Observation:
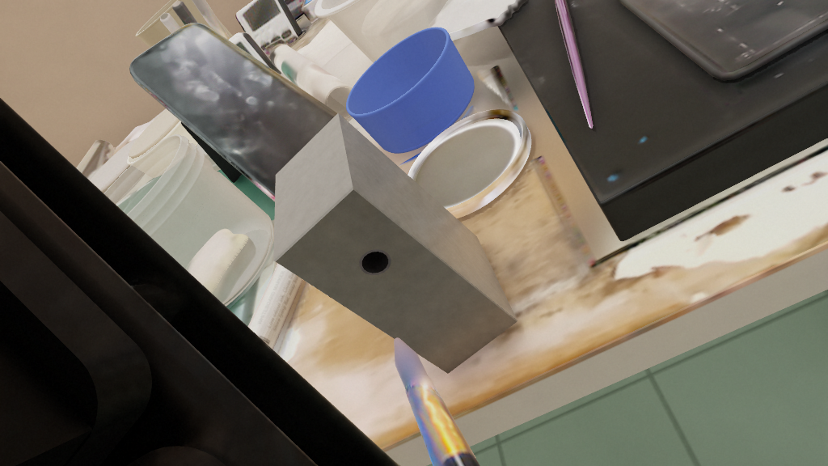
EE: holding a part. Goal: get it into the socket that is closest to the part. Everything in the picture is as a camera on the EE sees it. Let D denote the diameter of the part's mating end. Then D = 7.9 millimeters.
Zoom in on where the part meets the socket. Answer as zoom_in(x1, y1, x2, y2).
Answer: zoom_in(230, 190, 500, 460)
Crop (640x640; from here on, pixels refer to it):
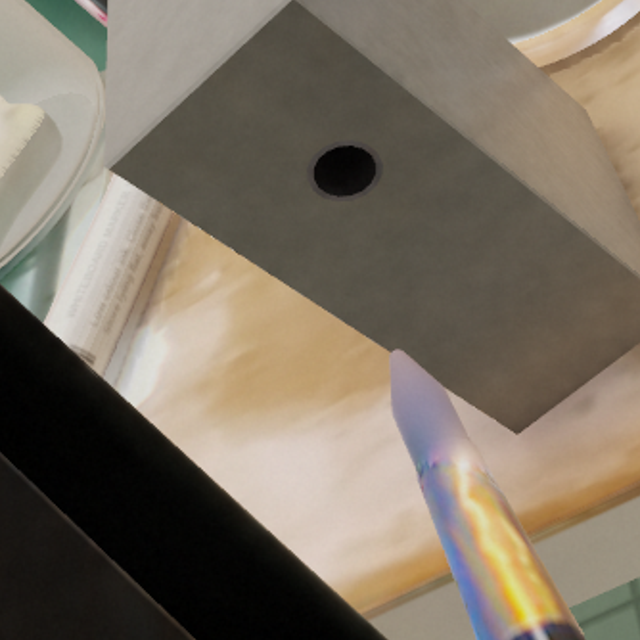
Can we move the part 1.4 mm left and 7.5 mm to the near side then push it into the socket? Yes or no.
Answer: No. Swing the part's rear end 7° left and 11° to the far side, pivoting on its leading end. Then make that move, and slide it straight in.
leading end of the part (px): [397, 356]
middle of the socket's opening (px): [345, 171]
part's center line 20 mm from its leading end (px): [444, 456]
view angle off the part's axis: 36°
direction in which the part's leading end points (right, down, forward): [-0.28, -0.37, 0.89]
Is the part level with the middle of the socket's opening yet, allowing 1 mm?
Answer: no
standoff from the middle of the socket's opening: 28.0 mm
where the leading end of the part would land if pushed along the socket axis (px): [364, 211]
